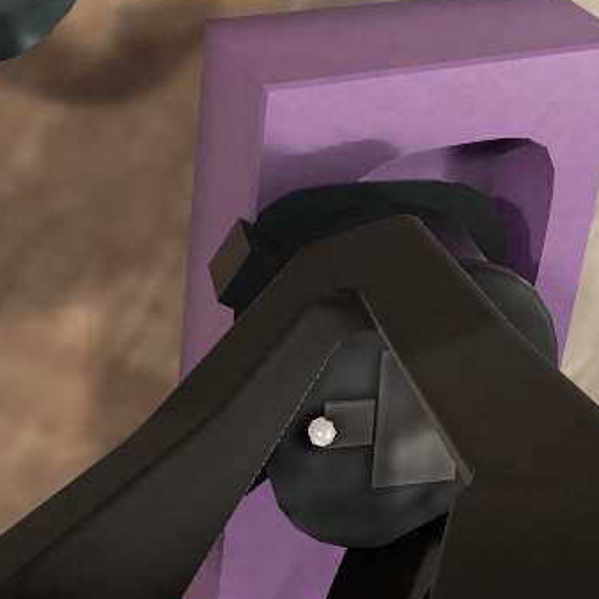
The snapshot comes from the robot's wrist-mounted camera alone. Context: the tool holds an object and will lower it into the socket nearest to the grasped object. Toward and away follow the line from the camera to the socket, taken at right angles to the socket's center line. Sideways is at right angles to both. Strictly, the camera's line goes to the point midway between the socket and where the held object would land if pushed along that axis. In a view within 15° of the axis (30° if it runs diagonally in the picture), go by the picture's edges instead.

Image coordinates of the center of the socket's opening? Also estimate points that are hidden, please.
[429, 265]

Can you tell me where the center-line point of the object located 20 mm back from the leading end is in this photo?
[400, 410]

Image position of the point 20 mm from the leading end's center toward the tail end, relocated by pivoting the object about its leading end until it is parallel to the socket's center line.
[437, 423]

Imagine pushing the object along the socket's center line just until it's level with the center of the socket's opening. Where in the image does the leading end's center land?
[327, 275]

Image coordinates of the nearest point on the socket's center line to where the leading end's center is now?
[460, 299]

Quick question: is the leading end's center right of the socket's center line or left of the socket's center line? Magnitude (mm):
Left, 11.4 mm

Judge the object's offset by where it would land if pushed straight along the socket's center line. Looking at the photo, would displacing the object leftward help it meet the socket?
No

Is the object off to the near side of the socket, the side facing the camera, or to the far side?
near

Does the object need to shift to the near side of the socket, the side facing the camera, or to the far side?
far

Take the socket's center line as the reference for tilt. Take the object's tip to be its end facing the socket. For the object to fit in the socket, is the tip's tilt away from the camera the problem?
Yes

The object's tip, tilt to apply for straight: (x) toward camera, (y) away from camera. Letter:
x

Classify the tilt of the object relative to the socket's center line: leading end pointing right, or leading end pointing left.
Right
